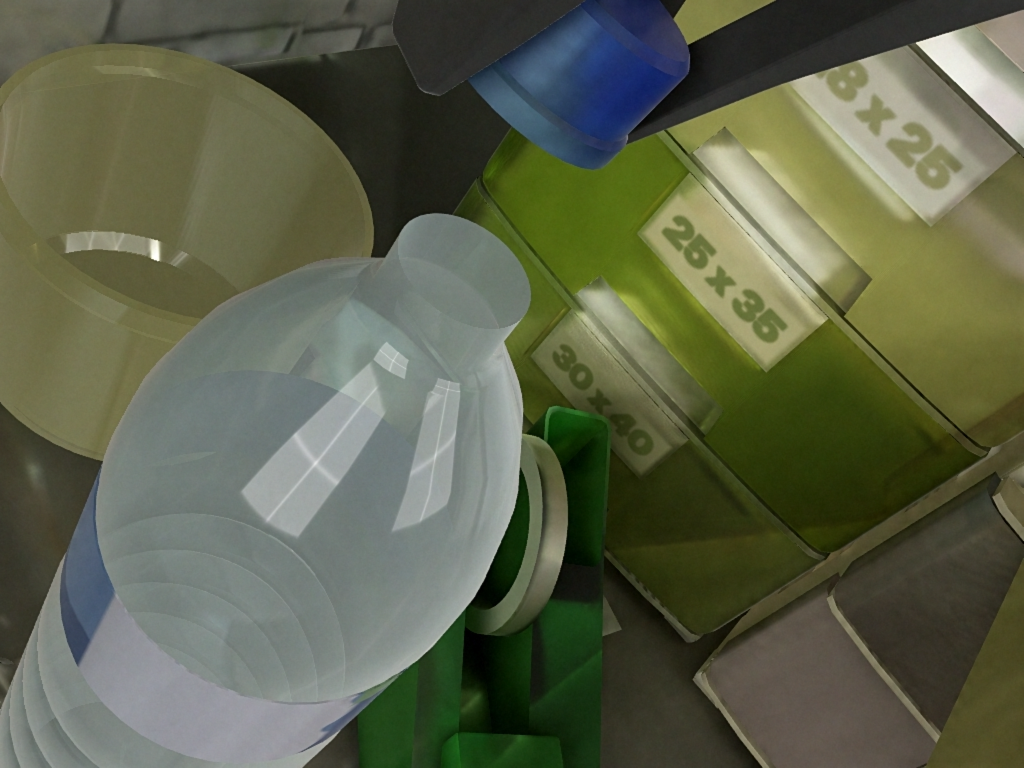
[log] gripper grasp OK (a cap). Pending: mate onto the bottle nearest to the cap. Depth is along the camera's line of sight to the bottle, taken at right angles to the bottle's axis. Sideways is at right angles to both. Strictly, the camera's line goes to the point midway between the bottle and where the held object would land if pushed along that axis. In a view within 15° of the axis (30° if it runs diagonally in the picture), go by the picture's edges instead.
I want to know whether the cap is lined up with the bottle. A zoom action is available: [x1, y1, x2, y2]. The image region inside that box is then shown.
[230, 0, 720, 490]
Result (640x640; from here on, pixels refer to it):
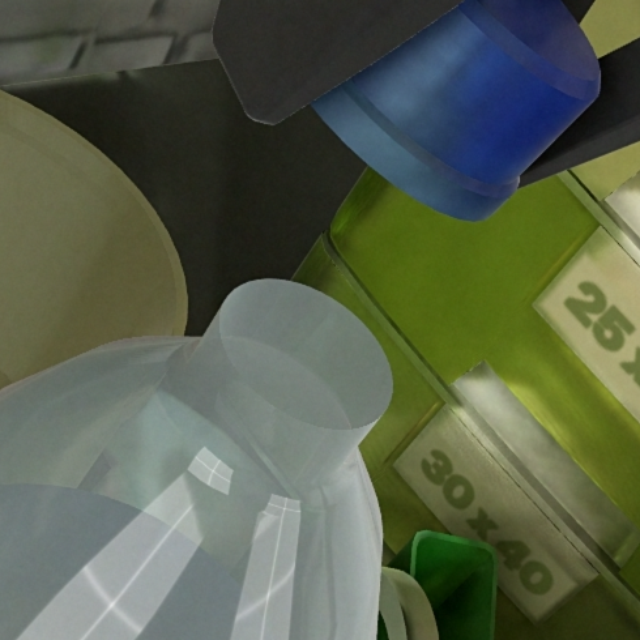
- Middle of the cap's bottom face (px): (388,108)
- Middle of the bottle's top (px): (308,351)
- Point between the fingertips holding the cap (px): (353,128)
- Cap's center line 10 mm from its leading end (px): (443,46)
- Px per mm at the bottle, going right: 7.5
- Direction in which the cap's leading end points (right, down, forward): [-0.63, 0.57, 0.52]
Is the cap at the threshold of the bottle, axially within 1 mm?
No
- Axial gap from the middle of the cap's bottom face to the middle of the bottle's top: 33.4 mm
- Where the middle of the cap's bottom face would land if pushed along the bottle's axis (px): (268,295)
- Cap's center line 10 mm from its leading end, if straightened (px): (430,42)
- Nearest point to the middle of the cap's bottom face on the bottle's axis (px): (435,169)
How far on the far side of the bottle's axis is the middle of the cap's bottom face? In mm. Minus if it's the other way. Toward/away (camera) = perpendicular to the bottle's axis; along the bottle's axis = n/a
5.2
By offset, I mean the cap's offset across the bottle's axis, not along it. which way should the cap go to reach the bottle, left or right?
right
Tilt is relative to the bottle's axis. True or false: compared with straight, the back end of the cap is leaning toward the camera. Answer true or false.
false
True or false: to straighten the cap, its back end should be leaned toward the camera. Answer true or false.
true
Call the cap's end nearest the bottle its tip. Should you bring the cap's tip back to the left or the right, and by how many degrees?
The right, 8°
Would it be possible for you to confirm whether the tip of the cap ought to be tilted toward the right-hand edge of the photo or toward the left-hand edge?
It ought to be tilted toward the right-hand edge.
